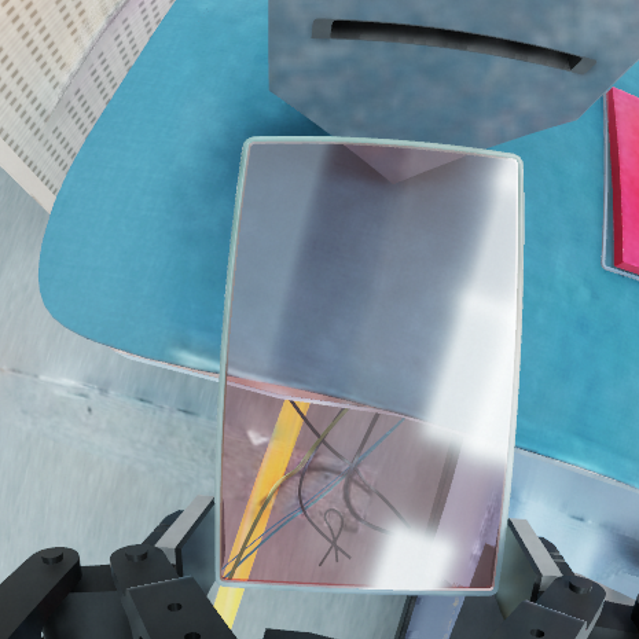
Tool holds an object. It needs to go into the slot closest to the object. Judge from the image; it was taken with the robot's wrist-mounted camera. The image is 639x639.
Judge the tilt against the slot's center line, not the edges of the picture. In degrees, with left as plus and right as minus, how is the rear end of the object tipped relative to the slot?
+7°
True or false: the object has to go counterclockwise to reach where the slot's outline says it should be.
False.
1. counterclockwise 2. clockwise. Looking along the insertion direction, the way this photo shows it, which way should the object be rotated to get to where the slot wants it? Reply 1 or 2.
2
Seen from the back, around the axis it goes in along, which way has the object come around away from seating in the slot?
Counterclockwise
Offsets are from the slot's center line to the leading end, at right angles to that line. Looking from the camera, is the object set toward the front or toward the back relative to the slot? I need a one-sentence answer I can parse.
It is set toward the front.
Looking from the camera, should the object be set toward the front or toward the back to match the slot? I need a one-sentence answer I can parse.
It should be set toward the back.
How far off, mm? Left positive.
26.0 mm
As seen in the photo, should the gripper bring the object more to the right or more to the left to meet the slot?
It should bring it more to the right.
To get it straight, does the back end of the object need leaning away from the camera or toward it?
Toward the camera
